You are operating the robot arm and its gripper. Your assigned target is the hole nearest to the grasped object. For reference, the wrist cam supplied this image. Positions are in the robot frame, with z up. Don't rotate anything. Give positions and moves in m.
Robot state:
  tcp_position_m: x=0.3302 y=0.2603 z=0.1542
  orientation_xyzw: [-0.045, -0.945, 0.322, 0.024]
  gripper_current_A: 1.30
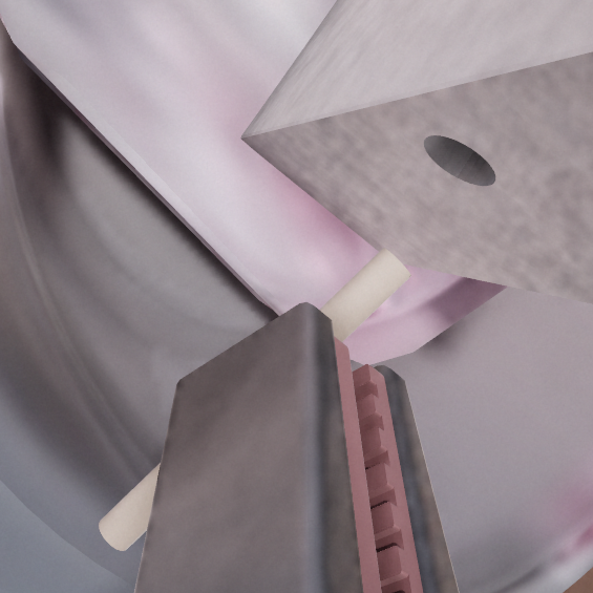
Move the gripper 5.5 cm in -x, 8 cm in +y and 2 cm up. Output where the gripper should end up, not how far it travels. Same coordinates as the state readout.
x=0.2752 y=0.3403 z=0.1742
